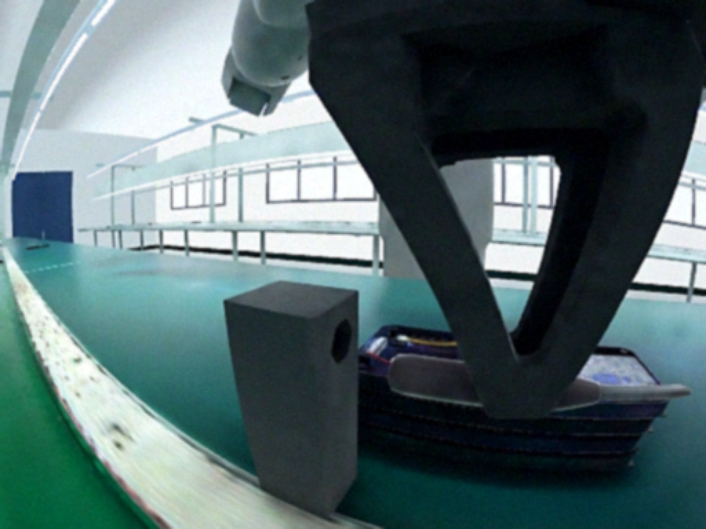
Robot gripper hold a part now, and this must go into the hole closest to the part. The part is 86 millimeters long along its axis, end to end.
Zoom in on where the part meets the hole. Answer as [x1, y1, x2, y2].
[280, 230, 510, 460]
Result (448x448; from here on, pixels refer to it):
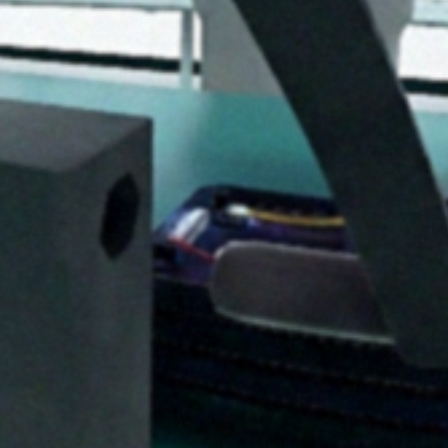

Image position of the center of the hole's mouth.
(121, 217)

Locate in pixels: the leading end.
(216, 275)

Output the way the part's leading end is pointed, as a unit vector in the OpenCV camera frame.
[-0.92, -0.08, 0.39]

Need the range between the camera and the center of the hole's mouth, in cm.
7.7 cm

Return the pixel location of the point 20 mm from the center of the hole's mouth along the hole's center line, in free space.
(274, 244)

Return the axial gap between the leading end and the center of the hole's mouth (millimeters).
12

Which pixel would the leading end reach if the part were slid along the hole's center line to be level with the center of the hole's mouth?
(128, 257)

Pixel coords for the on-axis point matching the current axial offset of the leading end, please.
(214, 234)

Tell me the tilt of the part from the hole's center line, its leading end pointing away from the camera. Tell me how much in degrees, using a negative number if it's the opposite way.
-0.9

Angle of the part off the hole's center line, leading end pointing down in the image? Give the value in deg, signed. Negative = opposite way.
+0.5

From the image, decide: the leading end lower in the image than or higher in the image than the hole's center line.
Lower

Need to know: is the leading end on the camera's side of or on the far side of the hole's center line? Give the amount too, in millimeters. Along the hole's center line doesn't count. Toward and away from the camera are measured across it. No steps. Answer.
5 mm to the far side

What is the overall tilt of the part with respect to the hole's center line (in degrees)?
1.0
